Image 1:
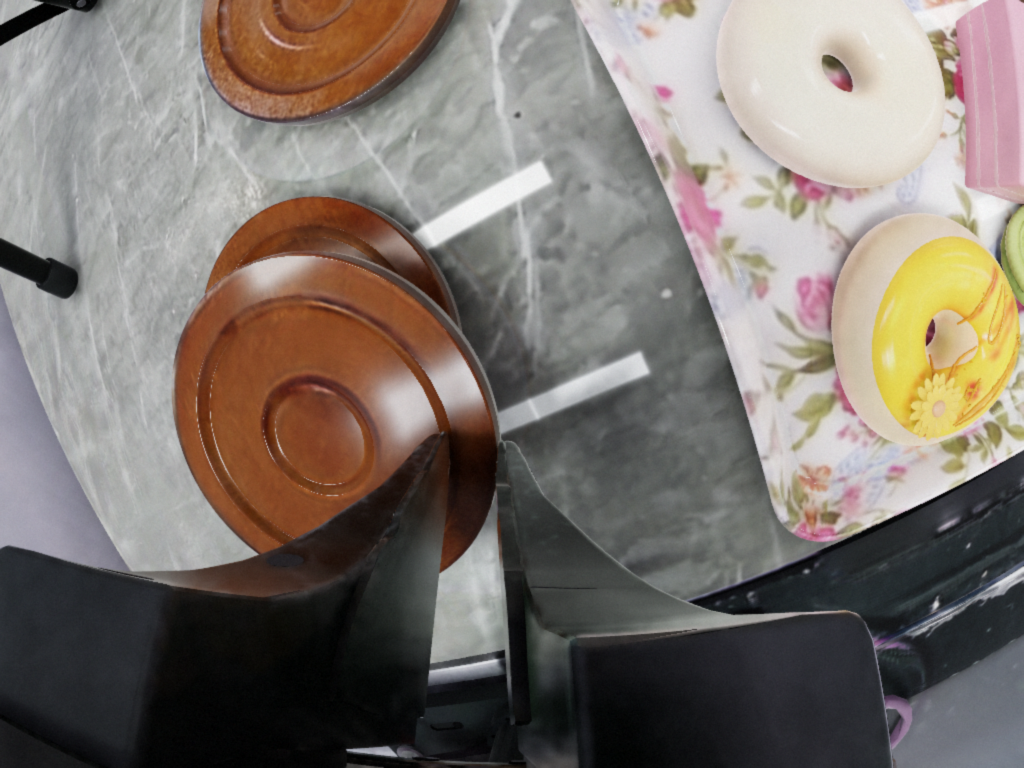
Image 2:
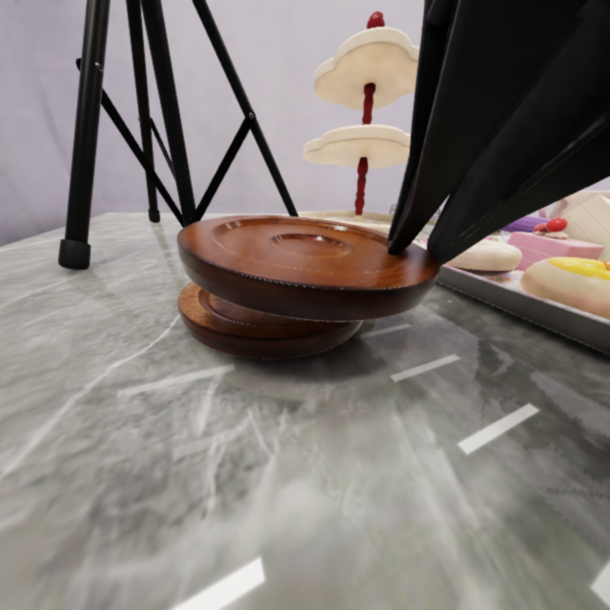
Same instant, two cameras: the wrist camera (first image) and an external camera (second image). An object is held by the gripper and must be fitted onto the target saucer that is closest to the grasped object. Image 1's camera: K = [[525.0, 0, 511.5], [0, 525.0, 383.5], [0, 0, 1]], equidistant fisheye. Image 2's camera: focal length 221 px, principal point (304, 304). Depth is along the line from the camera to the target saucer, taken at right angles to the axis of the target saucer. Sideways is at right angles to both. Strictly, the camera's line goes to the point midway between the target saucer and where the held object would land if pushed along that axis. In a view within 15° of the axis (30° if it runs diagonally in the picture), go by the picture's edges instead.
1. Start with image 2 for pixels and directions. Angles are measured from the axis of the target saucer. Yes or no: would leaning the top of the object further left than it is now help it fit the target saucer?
yes

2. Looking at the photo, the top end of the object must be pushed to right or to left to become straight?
left

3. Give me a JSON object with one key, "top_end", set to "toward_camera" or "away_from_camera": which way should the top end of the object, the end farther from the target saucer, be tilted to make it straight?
{"top_end": "away_from_camera"}

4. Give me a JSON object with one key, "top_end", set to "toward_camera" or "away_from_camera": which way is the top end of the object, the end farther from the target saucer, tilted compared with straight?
{"top_end": "toward_camera"}

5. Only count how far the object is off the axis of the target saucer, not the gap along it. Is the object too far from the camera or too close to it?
Too close to the camera, by 20.9 mm.

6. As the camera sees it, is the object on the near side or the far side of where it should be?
the near side

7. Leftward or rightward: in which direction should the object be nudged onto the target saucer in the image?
Leftward

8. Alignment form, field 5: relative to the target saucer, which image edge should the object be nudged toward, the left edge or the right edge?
Left edge

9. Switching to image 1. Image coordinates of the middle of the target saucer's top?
(309, 353)

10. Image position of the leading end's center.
(326, 430)

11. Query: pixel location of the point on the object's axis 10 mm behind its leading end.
(312, 444)

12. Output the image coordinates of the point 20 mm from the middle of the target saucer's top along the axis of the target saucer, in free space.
(278, 366)

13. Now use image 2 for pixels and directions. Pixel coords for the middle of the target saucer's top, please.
(277, 286)

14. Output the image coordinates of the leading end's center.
(308, 258)

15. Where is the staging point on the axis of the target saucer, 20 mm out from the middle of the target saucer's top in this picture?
(276, 255)

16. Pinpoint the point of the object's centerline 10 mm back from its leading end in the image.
(310, 238)

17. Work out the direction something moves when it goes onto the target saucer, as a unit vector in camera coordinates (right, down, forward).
[-0.05, 0.89, 0.46]

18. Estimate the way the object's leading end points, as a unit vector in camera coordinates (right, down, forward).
[-0.10, 0.86, 0.50]

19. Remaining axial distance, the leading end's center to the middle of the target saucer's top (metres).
0.0245 m

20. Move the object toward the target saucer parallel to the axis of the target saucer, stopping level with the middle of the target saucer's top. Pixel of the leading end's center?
(306, 302)

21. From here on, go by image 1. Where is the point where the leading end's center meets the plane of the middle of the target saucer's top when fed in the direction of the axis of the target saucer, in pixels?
(360, 406)

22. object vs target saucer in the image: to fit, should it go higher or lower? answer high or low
high
